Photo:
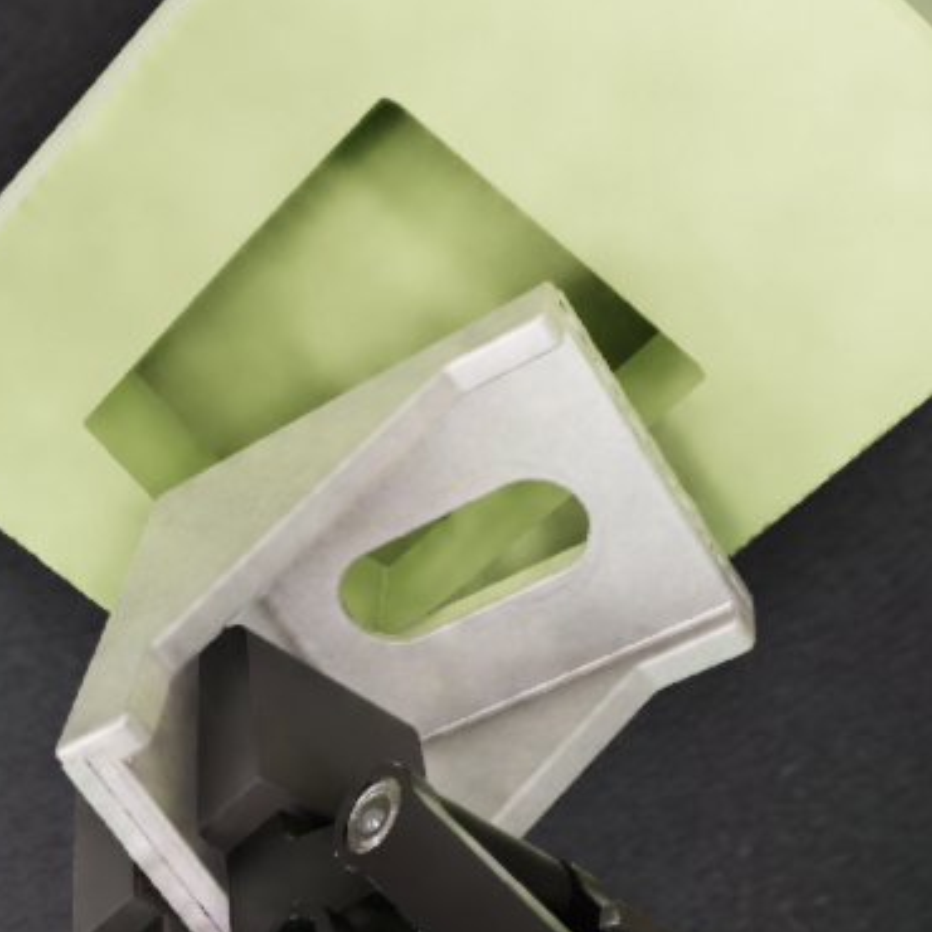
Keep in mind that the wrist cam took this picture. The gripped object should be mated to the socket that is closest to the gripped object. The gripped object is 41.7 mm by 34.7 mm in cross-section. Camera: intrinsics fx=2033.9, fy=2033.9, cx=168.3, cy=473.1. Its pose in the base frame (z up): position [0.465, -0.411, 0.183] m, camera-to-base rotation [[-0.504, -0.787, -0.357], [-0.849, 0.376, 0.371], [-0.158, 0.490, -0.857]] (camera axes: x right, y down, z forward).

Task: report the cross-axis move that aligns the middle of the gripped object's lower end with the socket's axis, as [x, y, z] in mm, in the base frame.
[12.5, 0.6, 0.0]
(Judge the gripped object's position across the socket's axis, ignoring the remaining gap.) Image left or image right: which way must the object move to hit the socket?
Image left
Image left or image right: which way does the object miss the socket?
Image right
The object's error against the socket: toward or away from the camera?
Away
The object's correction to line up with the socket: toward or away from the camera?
Toward
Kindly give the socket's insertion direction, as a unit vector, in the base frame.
[0.00, 0.00, -1.00]
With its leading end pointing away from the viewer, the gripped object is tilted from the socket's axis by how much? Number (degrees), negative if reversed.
1
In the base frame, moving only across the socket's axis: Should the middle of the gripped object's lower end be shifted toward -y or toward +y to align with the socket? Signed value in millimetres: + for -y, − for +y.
-0.6
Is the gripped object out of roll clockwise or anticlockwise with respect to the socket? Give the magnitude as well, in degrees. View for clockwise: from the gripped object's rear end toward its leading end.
16° clockwise
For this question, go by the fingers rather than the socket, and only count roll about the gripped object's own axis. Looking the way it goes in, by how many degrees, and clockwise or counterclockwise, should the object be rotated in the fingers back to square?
It should be rotated 16° counterclockwise back to square.
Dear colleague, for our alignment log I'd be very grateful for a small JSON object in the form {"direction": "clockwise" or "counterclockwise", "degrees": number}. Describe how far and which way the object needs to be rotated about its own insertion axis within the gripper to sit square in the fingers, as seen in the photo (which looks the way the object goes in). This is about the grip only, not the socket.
{"direction": "counterclockwise", "degrees": 16}
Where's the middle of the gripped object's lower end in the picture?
(445,537)
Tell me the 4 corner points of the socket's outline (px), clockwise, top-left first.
(386,92), (711,373), (364,674), (61,437)
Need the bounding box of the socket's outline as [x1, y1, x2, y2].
[61, 92, 711, 674]
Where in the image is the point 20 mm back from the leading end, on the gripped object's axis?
(431,663)
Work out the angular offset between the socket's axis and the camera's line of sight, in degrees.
28
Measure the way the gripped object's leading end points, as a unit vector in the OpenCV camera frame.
[0.17, -0.47, 0.87]
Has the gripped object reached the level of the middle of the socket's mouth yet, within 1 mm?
no
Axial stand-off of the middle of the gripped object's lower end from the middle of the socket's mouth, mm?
3.4 mm
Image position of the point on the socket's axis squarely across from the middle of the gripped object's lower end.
(371,424)
